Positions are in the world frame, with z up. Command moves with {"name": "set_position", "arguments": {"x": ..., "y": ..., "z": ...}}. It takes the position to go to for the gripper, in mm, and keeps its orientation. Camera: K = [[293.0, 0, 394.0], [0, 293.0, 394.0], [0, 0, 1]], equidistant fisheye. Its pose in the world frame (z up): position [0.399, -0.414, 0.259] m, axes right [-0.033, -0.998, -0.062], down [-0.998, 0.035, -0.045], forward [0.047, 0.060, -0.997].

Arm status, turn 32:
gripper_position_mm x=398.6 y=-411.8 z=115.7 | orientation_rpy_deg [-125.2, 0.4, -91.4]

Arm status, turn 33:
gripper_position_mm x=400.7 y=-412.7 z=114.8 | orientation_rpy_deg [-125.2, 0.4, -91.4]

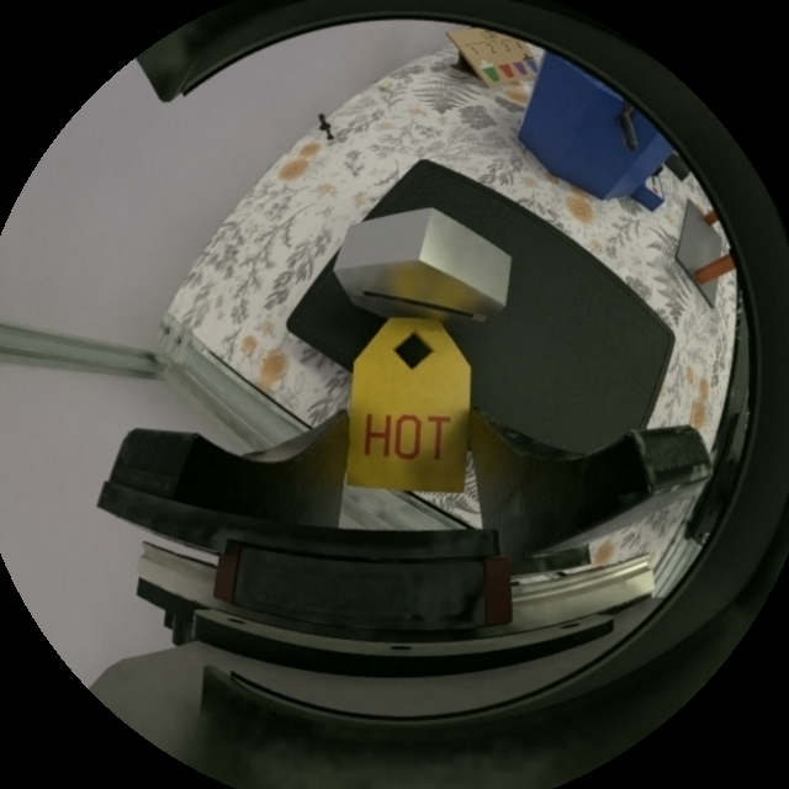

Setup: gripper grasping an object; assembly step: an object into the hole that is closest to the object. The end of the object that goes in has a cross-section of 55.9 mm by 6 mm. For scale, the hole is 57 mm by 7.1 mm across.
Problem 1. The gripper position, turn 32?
x=398.6 y=-411.8 z=115.7
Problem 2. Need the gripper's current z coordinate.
114.8
